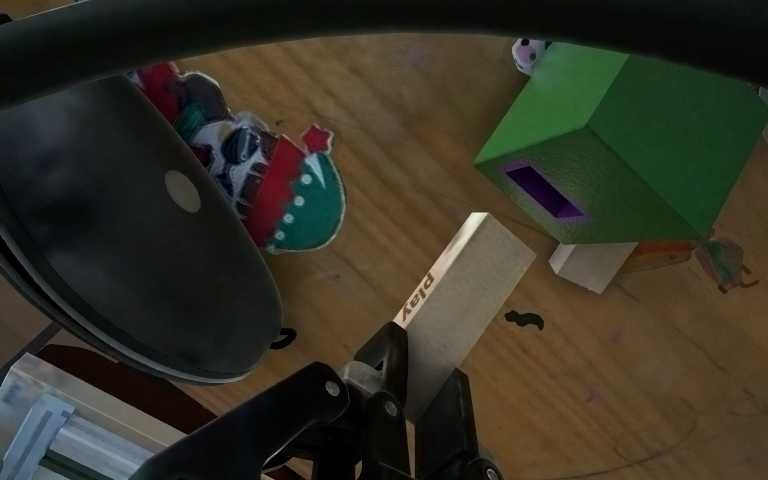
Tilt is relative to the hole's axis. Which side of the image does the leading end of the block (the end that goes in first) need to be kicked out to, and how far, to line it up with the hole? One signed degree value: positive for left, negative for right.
3°
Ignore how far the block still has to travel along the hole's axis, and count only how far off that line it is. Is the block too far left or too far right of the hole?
left
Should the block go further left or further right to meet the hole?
right
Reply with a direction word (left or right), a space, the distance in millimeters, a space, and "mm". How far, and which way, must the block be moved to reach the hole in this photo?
right 4 mm
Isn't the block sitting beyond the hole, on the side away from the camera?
Yes
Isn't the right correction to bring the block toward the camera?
Yes
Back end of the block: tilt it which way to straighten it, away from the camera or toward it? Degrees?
Toward the camera, 5°
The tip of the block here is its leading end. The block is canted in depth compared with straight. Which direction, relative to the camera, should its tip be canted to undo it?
Away from the camera
